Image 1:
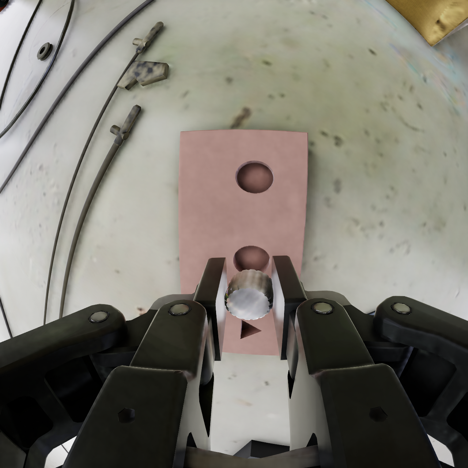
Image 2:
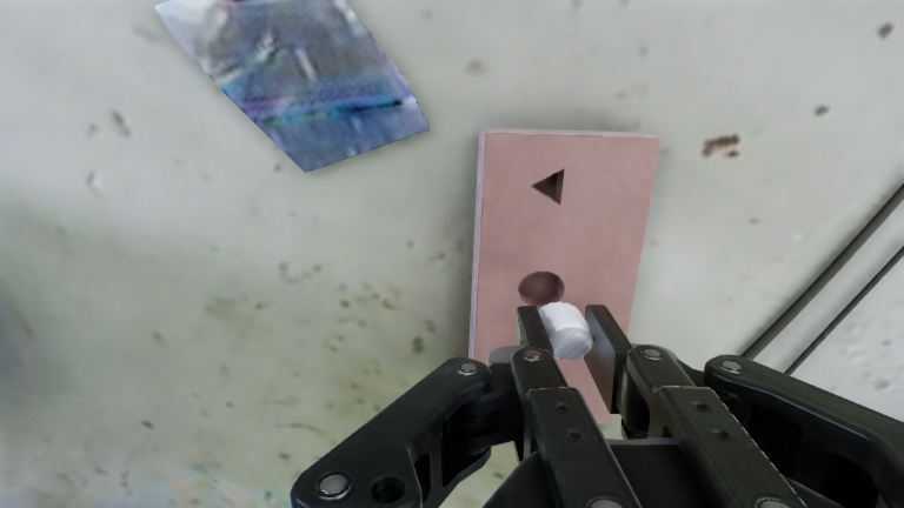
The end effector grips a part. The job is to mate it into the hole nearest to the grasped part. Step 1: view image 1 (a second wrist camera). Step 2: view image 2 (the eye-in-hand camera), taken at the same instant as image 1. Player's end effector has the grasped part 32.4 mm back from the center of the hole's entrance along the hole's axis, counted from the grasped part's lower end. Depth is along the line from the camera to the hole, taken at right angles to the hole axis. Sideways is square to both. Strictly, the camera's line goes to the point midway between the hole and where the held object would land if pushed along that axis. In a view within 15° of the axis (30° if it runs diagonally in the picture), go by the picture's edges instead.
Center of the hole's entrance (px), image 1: (251, 260)
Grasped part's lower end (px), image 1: (251, 286)
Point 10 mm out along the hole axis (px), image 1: (250, 266)
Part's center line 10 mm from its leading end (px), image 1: (249, 297)
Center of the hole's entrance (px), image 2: (541, 289)
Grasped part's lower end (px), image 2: (557, 321)
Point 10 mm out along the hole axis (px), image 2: (546, 299)
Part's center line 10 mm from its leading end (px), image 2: (564, 334)
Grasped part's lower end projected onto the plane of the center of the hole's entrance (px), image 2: (538, 286)
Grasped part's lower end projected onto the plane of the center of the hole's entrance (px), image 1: (253, 263)
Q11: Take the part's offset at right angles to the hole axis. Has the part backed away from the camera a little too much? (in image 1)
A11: Yes
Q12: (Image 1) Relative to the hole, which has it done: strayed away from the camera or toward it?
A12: away
